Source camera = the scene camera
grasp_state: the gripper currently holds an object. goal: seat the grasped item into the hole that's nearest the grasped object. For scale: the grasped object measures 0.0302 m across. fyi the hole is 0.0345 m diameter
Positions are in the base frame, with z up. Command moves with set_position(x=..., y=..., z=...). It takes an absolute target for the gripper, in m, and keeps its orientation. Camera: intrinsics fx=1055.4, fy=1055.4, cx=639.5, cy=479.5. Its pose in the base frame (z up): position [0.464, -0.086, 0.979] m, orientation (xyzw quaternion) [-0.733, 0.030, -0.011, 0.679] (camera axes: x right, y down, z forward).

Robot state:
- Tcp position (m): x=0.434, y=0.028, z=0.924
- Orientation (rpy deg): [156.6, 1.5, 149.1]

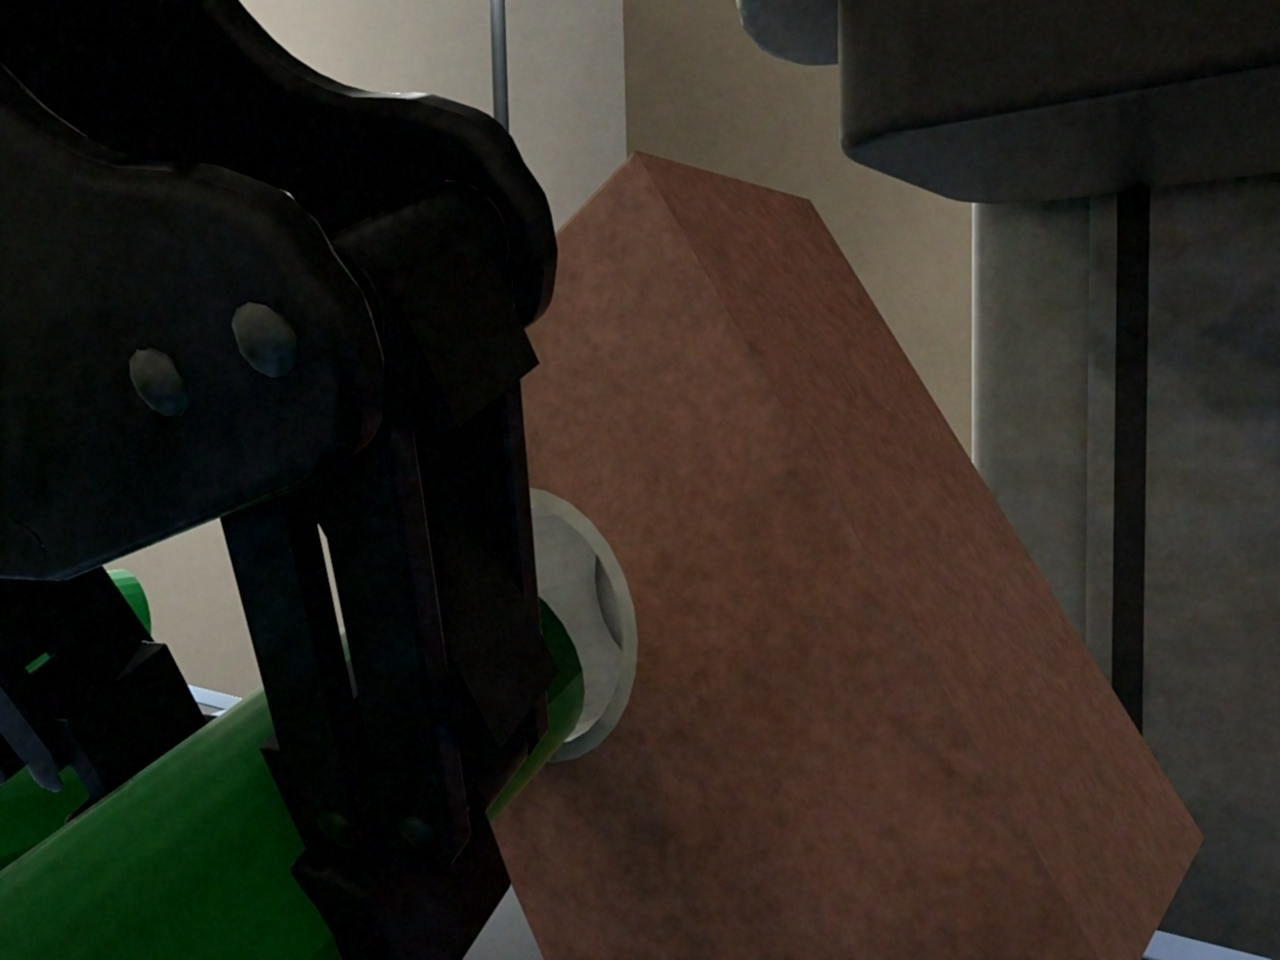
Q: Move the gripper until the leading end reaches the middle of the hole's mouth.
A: set_position(x=0.439, y=0.035, z=0.927)
